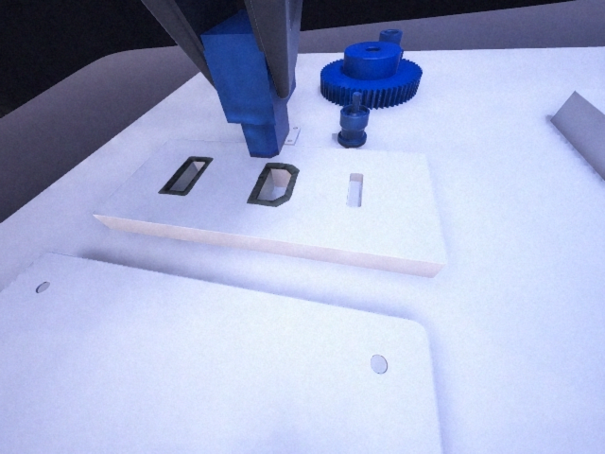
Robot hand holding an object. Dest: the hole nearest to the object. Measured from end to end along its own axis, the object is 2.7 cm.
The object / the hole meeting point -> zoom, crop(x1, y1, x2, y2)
crop(140, 10, 420, 290)
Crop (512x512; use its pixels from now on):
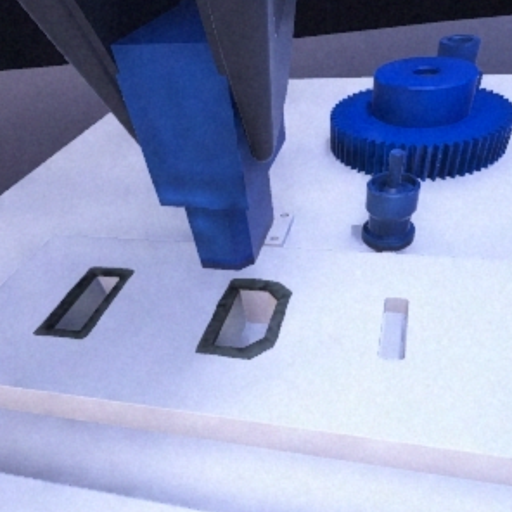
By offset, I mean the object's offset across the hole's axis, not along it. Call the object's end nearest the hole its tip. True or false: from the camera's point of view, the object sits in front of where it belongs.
True
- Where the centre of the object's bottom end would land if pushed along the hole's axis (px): [258, 321]
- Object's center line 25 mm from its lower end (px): [203, 37]
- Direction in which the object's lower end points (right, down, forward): [0.06, 0.60, 0.80]
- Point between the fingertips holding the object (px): [214, 122]
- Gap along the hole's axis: 17.9 mm
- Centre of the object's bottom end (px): [241, 238]
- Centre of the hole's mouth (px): [248, 315]
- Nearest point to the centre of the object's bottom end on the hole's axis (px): [230, 232]
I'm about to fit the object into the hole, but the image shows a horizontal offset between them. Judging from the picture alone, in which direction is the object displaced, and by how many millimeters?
Right, 1.7 mm.
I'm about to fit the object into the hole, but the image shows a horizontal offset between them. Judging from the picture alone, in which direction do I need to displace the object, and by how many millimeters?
Left, 1.7 mm.
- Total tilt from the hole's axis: 0.9°
